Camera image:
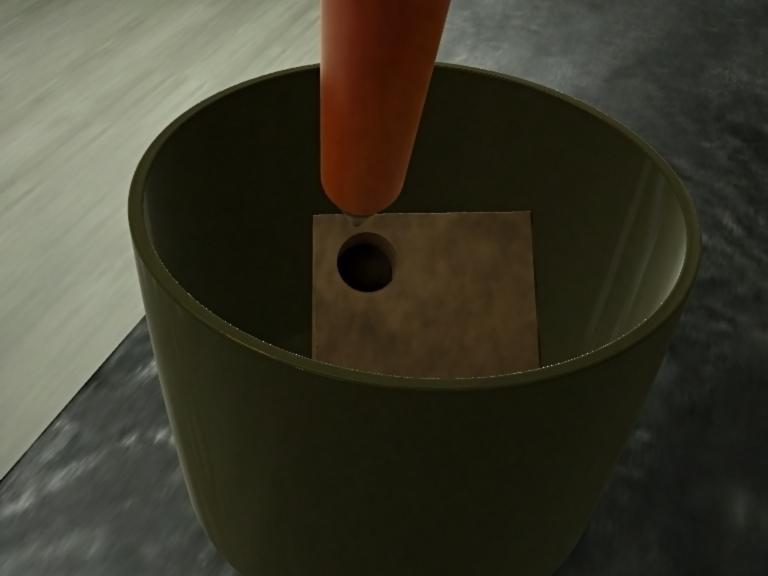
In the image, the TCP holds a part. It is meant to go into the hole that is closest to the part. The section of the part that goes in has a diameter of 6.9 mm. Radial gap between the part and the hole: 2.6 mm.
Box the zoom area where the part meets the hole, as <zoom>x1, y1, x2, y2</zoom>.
<zoom>280, 110, 460, 290</zoom>
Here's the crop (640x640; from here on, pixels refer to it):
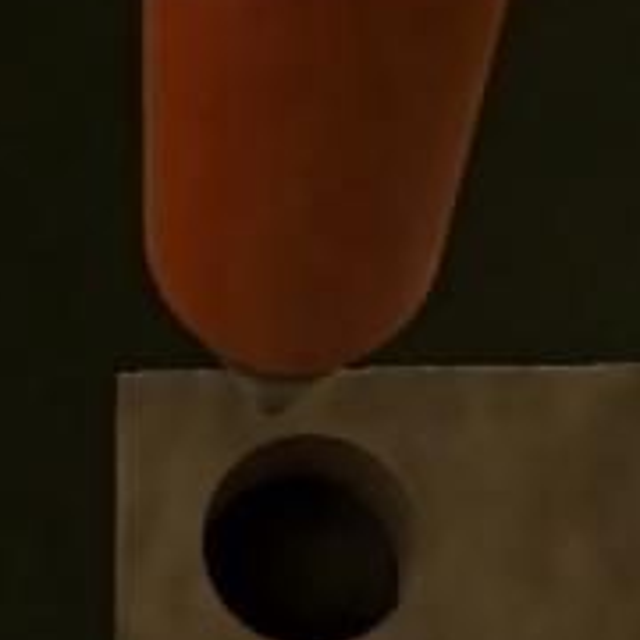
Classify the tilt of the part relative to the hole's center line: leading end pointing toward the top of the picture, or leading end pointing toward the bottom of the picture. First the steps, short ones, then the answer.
Leading end at [271, 400]
30 mm back along its center line: [302, 165]
If it were straight, that would be at [310, 230]
The difference has a component of 65.6 px toward the top of the picture
At about 25.5 px/mm, that's 65.6 / 25.5 = 2.6 mm
Its rear end leans asin(2.6 / 30) = 5° that way, so its leading end points toward the bottom of the picture
So: down
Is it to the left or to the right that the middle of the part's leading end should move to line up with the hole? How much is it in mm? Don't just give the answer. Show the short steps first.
Leading end at [271, 400], hole at [310, 540]
Gap along the axis ≈ 27.1 mm
Pushed straight in, it lands at [247, 505]
Its miss has a component of 63.3 px to the left
Scale that way ≈ 17.97 px/mm
Offset = 63.3 / 17.97 = 3.5 mm
So: right, 3.5 mm
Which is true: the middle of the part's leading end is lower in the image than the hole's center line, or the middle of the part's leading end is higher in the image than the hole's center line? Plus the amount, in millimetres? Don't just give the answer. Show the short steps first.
Leading end at [271, 400], hole at [310, 540]
Gap along the axis ≈ 27.1 mm
Pushed straight in, it lands at [247, 505]
Its miss has a component of 33.8 px toward the top of the picture
Scale that way ≈ 17.7 px/mm
Offset = 33.8 / 17.7 = 1.9 mm
So: higher, 1.9 mm
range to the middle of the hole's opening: 17.8 cm
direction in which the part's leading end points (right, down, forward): [-0.07, 0.23, 0.97]
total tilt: 5°
